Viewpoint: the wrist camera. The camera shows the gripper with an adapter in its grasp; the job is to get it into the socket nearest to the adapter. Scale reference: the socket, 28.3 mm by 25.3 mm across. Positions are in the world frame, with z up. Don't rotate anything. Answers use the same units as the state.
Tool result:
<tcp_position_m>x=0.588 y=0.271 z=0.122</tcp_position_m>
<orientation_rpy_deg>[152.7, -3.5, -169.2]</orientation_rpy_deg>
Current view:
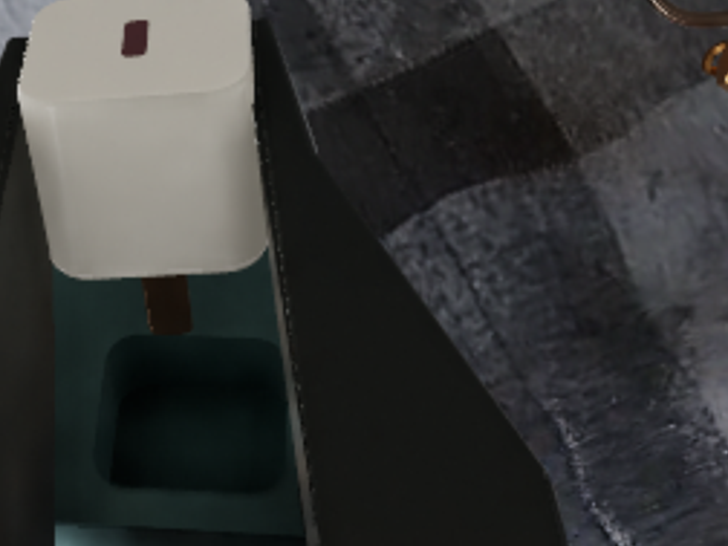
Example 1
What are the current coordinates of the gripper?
x=0.588 y=0.271 z=0.122
